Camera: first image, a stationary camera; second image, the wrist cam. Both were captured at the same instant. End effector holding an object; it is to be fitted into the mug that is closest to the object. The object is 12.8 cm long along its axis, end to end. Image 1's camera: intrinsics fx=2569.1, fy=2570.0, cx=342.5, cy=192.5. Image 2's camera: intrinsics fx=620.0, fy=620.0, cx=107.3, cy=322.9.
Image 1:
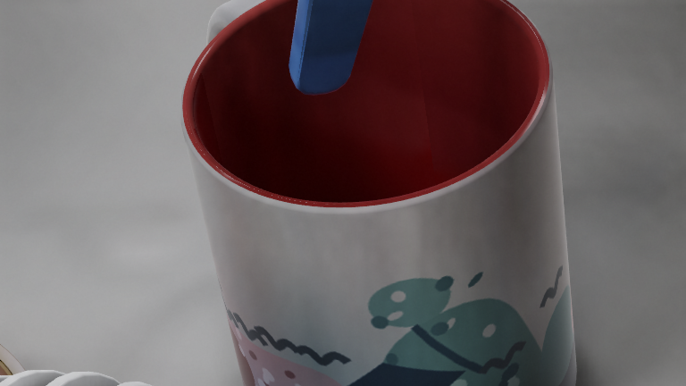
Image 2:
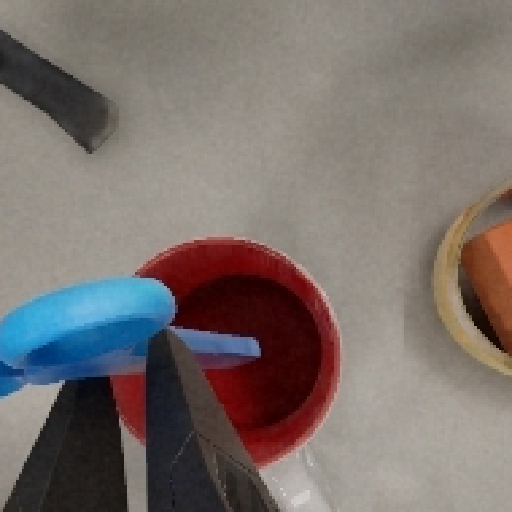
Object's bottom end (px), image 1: (315, 87)
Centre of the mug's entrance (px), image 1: (364, 82)
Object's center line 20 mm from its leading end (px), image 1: (331, 17)
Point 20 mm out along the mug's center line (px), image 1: (353, 10)
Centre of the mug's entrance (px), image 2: (214, 355)
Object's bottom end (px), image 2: (246, 353)
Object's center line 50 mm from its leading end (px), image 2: (174, 352)
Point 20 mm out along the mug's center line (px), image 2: (205, 357)
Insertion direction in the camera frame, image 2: [0.30, 0.03, 0.95]
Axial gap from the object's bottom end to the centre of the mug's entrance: 1 mm
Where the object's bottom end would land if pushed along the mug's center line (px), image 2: (246, 353)
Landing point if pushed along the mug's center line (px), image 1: (315, 90)
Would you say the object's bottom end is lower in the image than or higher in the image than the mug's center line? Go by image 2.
Higher
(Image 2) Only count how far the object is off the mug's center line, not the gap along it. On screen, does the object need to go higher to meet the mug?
No
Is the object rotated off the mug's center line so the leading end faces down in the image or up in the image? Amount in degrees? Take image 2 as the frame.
Down, 1 degree
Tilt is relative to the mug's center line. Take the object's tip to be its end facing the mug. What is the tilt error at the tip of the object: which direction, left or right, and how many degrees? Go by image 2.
Right, 17°
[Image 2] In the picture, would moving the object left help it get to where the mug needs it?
Yes
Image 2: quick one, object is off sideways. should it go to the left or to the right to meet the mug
to the left
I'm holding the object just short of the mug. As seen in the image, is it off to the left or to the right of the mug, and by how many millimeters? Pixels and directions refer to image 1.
To the left, 11 mm
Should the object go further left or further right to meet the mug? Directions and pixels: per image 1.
right
